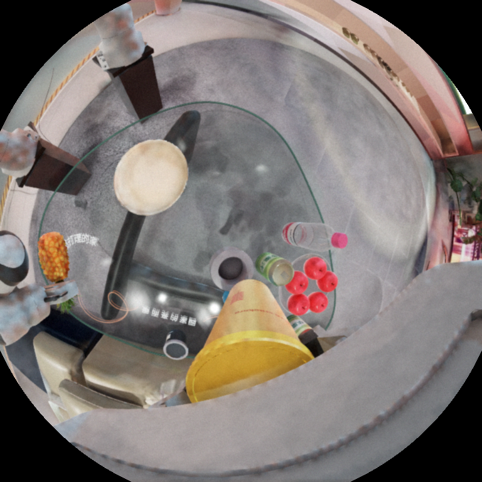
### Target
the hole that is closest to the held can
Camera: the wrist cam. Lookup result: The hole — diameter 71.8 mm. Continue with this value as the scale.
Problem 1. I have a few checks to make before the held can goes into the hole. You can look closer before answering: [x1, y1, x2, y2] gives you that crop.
[160, 230, 370, 440]
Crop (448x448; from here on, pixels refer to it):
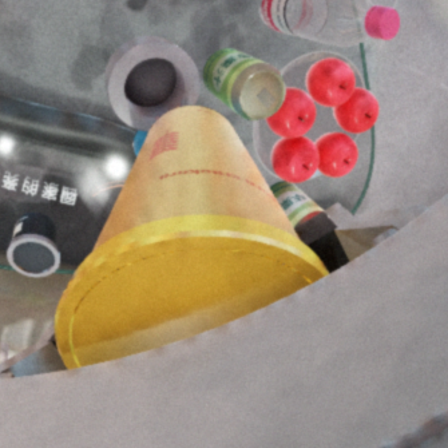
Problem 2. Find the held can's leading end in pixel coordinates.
(191, 151)
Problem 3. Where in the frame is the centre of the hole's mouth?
(155, 88)
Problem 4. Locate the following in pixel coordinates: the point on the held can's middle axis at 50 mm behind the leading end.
(193, 172)
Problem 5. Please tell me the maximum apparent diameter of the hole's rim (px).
61 px
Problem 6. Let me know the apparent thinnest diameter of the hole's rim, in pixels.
58 px
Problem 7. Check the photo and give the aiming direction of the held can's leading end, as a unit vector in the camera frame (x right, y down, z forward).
[0.04, 0.07, 1.00]
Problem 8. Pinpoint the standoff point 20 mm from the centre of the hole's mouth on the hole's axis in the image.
(158, 92)
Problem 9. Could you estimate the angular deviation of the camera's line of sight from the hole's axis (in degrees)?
19 degrees
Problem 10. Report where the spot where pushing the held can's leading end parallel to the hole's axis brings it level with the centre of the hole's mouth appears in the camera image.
(145, 85)
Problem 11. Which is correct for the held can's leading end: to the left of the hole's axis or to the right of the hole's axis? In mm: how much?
Left, 11.2 mm
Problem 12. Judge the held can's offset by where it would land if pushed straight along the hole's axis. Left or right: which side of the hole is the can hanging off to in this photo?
left
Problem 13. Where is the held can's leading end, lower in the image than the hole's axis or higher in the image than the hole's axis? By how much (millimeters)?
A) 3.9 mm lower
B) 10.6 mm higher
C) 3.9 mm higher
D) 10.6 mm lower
C
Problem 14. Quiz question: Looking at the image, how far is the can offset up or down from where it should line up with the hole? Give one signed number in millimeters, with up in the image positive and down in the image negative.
+3.9 mm
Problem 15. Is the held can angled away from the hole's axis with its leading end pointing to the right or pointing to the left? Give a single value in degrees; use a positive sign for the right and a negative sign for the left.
16
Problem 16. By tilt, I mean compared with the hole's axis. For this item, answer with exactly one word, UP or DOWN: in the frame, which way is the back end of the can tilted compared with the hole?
UP
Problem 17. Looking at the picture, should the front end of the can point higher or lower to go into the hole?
higher
